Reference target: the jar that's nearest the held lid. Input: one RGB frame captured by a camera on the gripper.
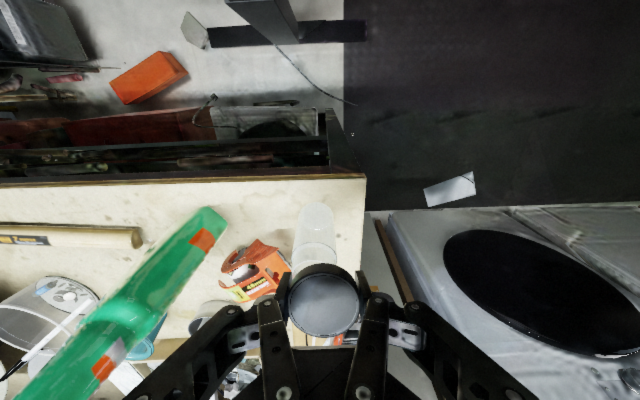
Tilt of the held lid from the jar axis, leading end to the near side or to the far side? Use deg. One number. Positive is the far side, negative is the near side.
+18

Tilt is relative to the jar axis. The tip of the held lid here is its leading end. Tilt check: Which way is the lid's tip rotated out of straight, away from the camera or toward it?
The tip is rotated 18° away from the camera.

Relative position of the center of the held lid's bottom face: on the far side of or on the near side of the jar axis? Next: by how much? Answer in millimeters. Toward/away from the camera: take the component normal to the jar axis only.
Near side, 18 mm

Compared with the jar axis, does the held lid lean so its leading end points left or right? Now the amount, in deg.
Right, 1 deg

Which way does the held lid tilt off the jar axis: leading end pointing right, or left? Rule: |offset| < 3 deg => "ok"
ok
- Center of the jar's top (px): (313, 277)
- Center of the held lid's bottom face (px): (323, 295)
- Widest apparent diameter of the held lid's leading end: 70 px
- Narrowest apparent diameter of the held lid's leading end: 63 px
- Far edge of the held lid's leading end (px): (322, 325)
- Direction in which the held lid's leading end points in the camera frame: [0.02, -0.18, 0.98]
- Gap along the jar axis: 33 mm
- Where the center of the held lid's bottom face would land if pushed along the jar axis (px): (323, 262)
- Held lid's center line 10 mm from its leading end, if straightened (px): (323, 307)
